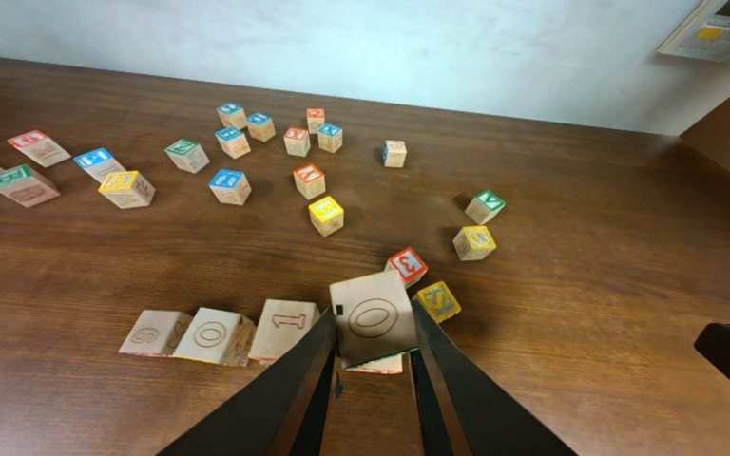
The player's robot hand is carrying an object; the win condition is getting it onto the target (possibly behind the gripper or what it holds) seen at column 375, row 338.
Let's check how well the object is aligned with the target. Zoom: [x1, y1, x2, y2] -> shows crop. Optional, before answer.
[300, 290, 420, 410]
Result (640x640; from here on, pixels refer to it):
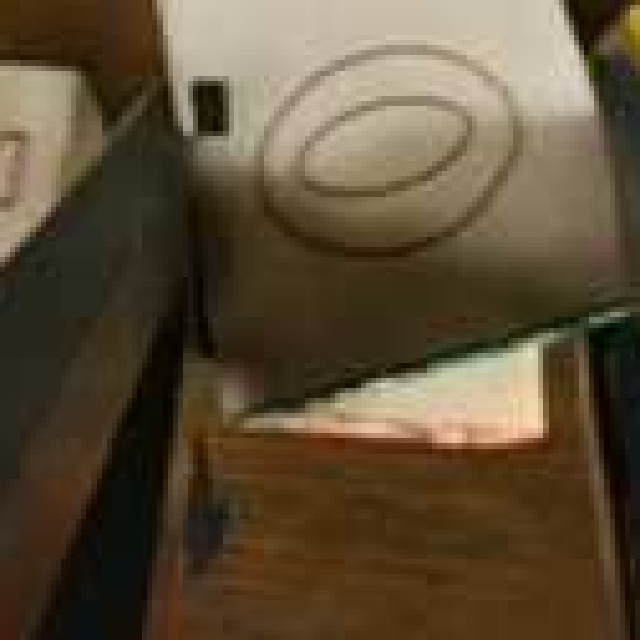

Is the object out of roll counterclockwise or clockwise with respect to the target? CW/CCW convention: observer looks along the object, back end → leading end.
Counterclockwise

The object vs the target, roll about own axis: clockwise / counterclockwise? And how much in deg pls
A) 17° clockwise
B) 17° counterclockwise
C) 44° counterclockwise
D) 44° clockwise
B

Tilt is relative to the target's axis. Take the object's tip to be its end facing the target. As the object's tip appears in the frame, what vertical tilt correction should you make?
Tip tilted down

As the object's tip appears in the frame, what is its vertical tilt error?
Tip tilted up

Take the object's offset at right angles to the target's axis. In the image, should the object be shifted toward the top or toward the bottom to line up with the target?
Toward the bottom

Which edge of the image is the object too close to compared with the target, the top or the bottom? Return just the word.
top

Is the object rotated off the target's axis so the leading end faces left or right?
Right

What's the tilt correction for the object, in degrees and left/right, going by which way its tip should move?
5° left

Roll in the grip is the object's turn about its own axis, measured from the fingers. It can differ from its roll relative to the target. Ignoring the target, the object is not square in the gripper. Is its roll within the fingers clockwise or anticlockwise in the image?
Anticlockwise

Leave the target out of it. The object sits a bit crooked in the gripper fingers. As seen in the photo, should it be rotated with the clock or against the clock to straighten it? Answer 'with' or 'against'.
with
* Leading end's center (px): [383, 192]
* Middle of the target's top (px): [402, 257]
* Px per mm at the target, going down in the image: 10.5
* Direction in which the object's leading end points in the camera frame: [0.01, 0.55, 0.83]

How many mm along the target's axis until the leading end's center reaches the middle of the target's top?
Can't tell exactly from nearly end-on: roughly 13 to 27 mm. A side view would help.
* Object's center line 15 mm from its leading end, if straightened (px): [403, 154]
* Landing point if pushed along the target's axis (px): [361, 230]
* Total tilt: 6°
